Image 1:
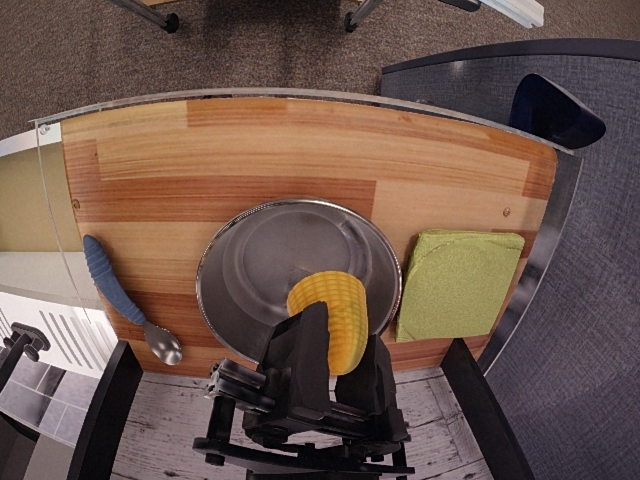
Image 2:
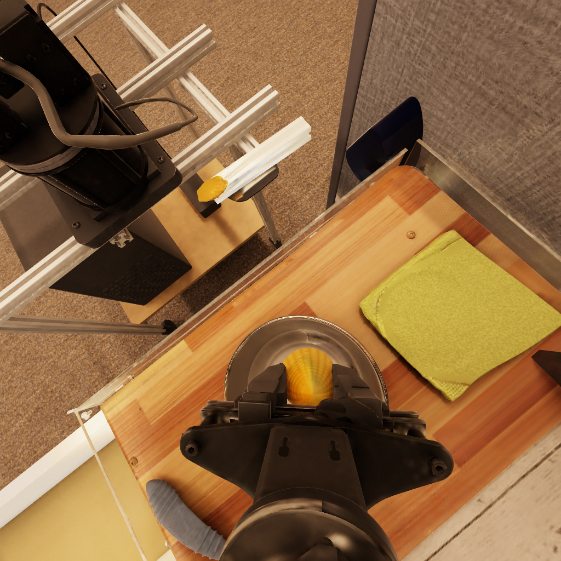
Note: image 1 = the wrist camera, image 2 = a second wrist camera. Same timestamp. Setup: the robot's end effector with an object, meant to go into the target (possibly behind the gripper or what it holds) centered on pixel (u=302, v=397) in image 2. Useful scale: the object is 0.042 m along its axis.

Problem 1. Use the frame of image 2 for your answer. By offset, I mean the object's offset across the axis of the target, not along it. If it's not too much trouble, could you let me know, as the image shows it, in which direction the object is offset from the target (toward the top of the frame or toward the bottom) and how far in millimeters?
Toward the top of the frame, 15 mm
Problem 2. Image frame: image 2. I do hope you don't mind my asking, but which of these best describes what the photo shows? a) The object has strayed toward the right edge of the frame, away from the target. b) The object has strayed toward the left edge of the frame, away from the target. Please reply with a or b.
a
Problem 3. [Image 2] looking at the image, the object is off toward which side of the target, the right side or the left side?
the right side
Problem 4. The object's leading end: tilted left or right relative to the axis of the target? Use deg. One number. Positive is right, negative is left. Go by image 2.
-5
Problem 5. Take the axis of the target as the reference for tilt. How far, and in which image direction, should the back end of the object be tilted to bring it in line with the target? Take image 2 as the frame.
5° to the left
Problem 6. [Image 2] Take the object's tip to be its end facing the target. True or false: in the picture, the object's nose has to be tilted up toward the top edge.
False
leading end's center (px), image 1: [326, 302]
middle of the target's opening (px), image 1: [300, 306]
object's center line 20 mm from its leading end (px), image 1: [333, 332]
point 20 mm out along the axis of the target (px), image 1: [302, 332]
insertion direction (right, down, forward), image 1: [-0.11, -0.45, 0.89]
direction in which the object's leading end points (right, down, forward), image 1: [-0.13, -0.53, 0.84]
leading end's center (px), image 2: [308, 377]
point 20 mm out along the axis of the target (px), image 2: [300, 405]
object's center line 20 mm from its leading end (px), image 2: [309, 384]
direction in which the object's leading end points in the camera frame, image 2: [0.06, 0.16, 0.99]
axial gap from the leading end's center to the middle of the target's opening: 7 mm
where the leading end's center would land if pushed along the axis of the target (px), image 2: [308, 376]
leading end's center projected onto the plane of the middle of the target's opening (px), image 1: [325, 293]
